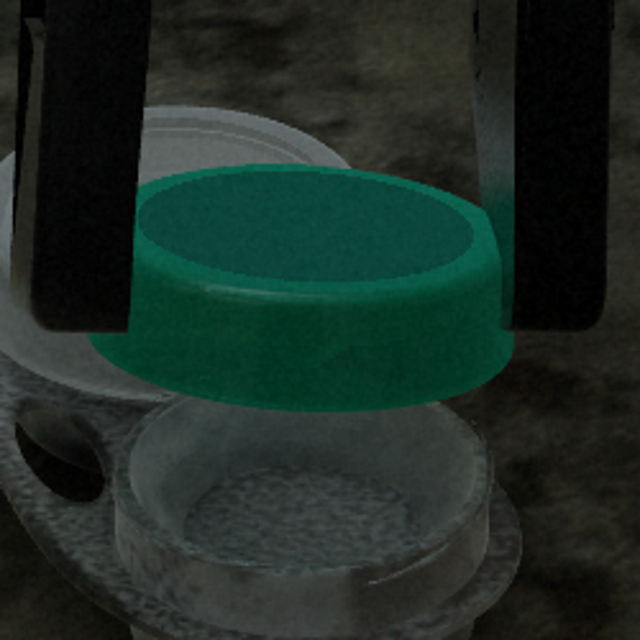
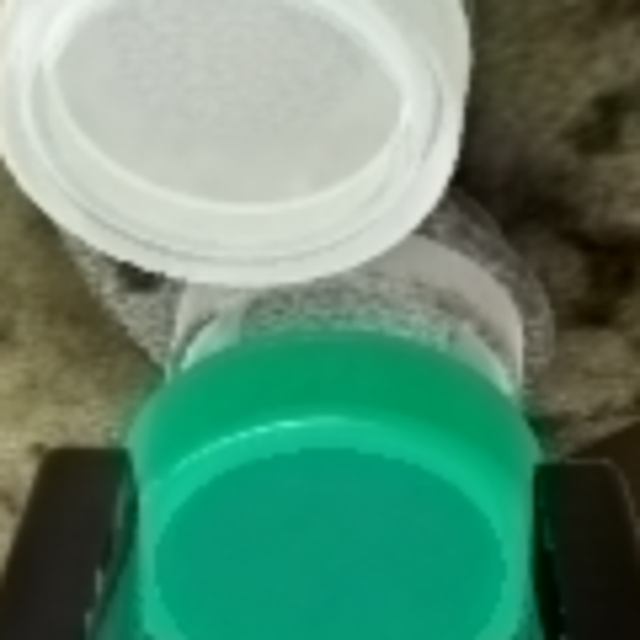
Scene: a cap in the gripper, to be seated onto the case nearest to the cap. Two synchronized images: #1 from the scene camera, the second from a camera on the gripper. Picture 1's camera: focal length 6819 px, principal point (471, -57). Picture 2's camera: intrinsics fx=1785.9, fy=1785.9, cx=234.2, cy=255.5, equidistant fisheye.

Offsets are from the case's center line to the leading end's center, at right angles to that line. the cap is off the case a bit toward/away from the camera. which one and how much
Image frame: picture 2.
toward, 1.7 mm

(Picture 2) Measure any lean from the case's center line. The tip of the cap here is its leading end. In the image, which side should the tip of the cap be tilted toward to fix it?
Right

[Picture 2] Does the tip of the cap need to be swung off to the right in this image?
Yes.

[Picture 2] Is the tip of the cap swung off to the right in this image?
No.

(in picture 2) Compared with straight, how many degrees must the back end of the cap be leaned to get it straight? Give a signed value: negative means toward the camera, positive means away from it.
+12°

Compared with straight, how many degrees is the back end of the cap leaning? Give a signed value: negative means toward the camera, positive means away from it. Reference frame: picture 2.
-12°
